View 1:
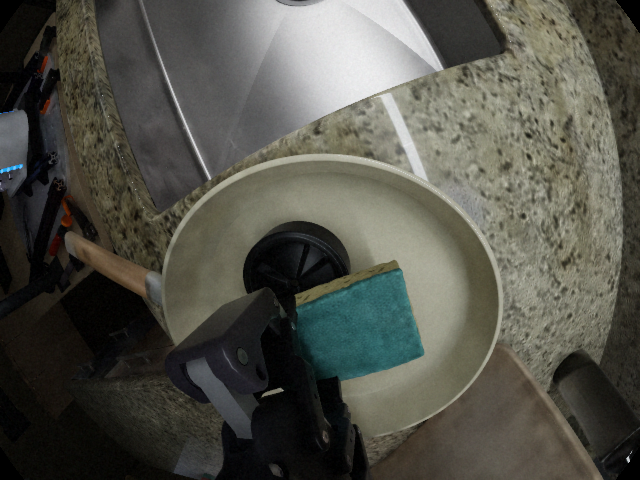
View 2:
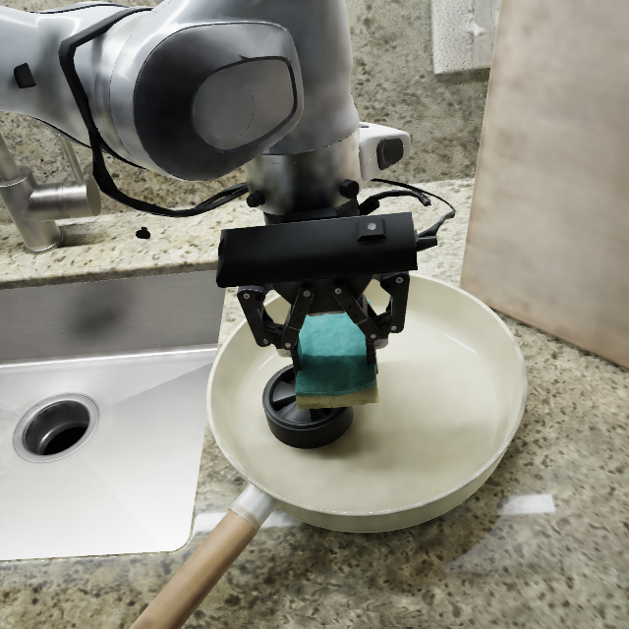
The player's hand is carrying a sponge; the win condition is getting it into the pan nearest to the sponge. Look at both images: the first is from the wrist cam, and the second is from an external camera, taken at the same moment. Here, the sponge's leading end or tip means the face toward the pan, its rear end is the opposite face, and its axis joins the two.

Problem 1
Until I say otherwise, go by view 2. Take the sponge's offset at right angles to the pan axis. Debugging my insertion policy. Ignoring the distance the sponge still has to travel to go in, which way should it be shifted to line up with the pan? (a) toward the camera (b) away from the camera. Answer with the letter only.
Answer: a
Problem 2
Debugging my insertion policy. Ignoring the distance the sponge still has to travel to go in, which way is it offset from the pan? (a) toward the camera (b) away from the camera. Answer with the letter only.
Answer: b
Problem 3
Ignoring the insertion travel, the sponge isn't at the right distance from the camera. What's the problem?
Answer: It's too far from the camera.
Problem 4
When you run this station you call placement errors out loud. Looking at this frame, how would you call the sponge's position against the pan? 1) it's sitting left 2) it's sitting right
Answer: 1
